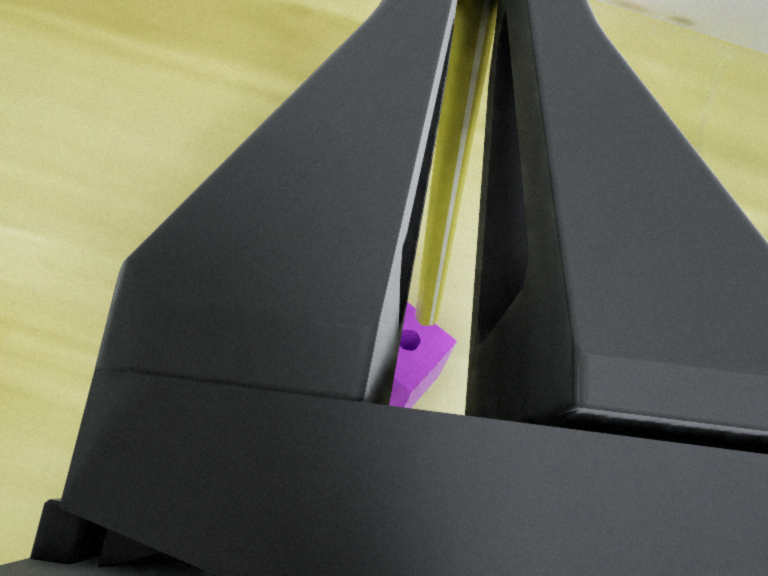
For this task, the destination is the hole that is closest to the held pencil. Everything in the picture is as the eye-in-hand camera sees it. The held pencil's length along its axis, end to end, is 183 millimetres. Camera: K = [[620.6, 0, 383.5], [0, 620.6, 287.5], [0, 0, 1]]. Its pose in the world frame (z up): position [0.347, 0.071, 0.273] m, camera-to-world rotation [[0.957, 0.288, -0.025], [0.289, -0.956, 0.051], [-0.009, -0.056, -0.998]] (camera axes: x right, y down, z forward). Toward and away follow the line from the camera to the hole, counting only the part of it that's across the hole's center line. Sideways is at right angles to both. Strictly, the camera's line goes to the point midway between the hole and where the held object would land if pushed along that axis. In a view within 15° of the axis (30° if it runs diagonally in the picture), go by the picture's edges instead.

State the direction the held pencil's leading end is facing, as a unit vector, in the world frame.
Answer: [0.11, -0.42, -0.90]
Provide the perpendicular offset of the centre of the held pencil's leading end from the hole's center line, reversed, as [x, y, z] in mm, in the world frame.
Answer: [-2.5, 4.0, -2.2]
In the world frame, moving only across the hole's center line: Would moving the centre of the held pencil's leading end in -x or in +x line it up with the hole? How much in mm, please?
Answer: 2.5 mm -x
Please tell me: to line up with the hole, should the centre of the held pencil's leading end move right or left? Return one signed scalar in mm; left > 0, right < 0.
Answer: +2.9
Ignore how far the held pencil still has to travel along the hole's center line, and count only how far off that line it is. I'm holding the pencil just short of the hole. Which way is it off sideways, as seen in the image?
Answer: Right.
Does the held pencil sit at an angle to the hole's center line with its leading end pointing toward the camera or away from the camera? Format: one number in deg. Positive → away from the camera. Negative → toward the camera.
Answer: +5
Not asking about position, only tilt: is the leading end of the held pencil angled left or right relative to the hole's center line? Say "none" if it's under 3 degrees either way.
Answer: right
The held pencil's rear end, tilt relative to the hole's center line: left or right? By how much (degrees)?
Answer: 6 degrees left
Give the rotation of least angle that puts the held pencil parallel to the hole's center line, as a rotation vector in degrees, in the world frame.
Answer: [-4, 5, -3]
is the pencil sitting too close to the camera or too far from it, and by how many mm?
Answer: too close to the camera, 4.3 mm
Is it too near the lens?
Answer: Yes
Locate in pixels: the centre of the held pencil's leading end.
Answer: (427, 315)
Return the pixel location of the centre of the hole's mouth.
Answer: (408, 339)
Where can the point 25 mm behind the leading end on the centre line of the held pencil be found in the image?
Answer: (433, 277)
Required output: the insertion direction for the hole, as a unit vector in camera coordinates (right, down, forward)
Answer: [-0.14, 0.52, 0.84]
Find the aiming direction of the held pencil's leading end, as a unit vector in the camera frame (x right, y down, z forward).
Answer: [-0.01, 0.49, 0.87]
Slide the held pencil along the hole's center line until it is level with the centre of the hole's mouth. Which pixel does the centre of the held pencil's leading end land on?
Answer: (412, 352)
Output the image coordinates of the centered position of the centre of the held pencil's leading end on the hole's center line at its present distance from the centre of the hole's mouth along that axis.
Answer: (422, 302)
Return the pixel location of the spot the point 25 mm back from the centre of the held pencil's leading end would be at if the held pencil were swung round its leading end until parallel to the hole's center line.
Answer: (443, 274)
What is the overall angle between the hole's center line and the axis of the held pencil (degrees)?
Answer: 8
